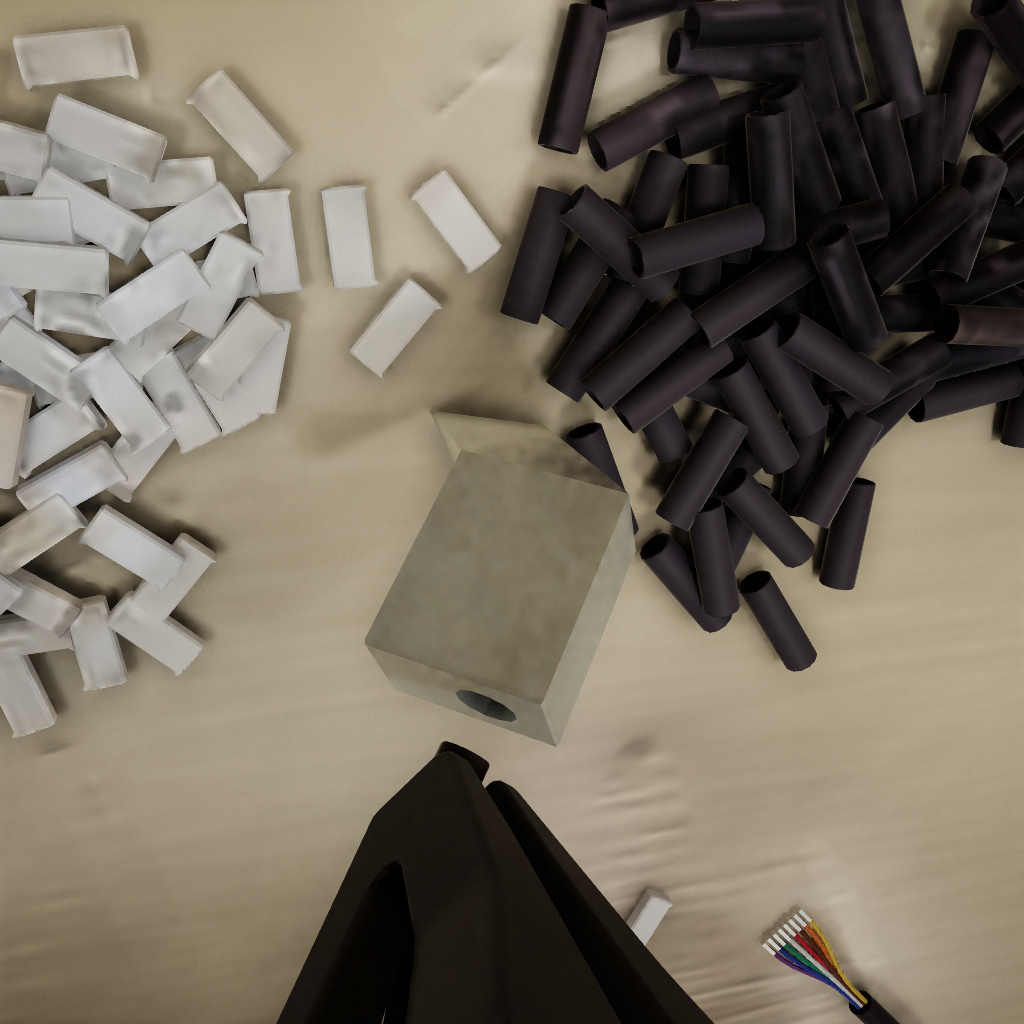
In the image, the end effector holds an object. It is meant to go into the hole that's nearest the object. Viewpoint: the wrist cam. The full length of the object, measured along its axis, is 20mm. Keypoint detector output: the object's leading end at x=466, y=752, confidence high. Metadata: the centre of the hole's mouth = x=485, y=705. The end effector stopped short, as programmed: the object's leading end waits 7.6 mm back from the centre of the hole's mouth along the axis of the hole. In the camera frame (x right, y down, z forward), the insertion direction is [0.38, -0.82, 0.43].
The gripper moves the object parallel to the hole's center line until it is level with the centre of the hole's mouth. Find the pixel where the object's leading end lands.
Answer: x=490, y=697
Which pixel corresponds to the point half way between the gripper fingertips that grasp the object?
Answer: x=445, y=800
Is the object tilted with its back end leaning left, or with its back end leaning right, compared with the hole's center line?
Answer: left
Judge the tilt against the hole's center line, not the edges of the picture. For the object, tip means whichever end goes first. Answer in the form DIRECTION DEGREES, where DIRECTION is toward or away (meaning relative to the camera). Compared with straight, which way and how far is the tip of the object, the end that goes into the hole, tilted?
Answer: toward 4
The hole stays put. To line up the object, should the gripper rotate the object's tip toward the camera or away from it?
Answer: Rotate the tip 4° away from the camera.
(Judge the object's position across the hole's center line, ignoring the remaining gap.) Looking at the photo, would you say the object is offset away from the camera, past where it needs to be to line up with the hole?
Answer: No
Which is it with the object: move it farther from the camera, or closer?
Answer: Move it farther from the camera, 4.6 mm.
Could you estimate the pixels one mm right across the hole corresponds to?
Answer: 7.7
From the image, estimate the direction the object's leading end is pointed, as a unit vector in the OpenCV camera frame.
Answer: [0.42, -0.83, 0.36]
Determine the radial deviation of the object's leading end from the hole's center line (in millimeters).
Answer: 4.6 mm
